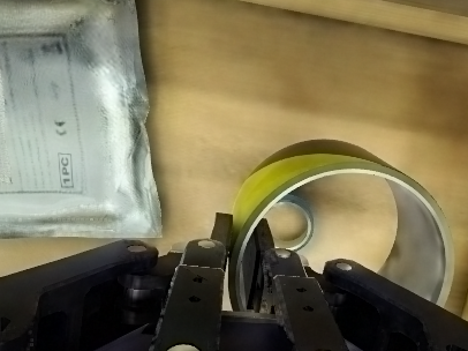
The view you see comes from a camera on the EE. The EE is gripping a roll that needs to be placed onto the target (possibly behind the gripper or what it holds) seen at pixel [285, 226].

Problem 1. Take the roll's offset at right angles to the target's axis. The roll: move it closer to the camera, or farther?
Farther
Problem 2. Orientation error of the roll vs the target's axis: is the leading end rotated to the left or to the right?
Left
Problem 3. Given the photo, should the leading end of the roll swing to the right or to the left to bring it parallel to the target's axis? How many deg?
Right, 9.9 degrees
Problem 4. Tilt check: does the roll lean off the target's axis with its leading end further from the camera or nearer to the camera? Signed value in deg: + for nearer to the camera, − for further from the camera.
0.2
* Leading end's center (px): (320, 227)
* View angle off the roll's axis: 22.6 degrees
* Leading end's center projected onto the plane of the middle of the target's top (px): (319, 199)
